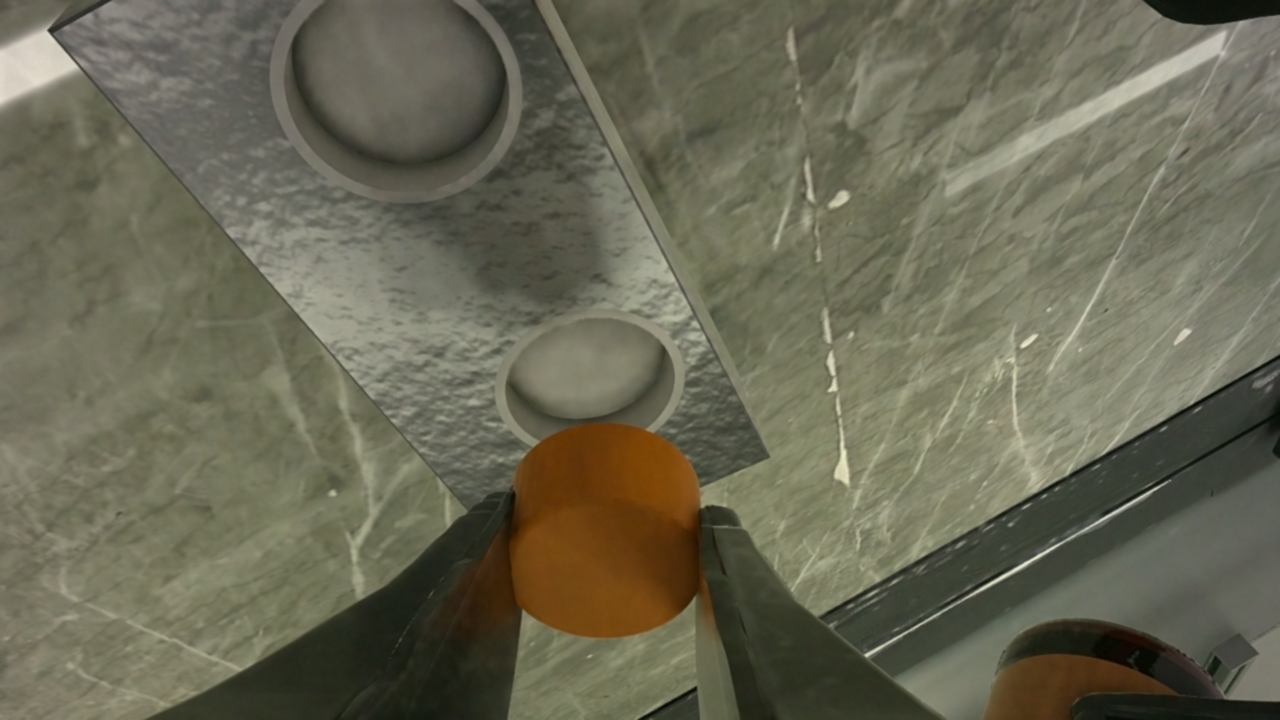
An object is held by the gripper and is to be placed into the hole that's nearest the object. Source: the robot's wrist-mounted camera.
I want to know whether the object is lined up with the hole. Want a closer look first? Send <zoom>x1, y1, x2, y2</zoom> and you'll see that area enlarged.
<zoom>310, 120, 820, 630</zoom>
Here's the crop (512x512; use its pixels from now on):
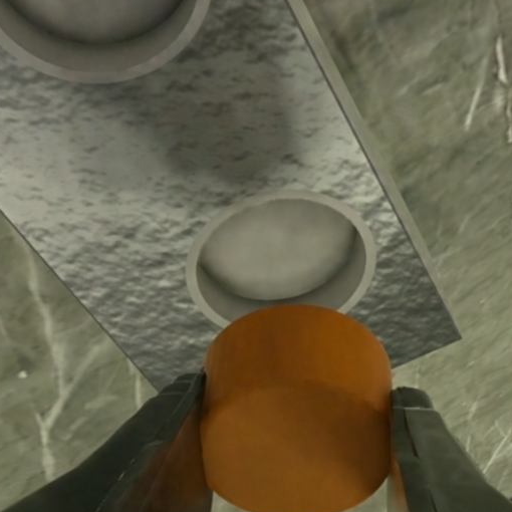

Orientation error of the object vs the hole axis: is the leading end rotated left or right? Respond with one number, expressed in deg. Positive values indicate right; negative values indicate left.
8

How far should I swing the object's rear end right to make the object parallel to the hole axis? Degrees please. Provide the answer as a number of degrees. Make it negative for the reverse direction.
8

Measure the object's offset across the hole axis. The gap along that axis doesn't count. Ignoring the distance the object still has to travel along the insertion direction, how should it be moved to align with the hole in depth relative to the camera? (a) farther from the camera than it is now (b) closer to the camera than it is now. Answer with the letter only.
a

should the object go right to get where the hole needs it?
yes

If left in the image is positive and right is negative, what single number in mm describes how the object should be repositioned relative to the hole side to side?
-1.1 mm

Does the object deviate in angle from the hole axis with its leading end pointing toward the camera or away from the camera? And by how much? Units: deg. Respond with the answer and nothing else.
away, 5 degrees

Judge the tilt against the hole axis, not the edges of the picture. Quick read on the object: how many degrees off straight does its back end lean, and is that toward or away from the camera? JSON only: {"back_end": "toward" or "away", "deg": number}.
{"back_end": "toward", "deg": 5}

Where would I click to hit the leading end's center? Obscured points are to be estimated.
[296, 379]

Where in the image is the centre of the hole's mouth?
[282, 268]

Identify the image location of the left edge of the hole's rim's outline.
[197, 284]

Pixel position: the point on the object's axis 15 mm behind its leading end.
[294, 454]

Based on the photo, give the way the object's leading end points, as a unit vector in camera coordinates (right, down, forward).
[-0.01, -0.56, 0.83]

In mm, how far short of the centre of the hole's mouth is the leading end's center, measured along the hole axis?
35.1 mm

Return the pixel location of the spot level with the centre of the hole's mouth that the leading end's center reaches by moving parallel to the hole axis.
[269, 236]

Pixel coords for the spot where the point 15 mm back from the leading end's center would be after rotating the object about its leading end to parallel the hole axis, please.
[311, 458]
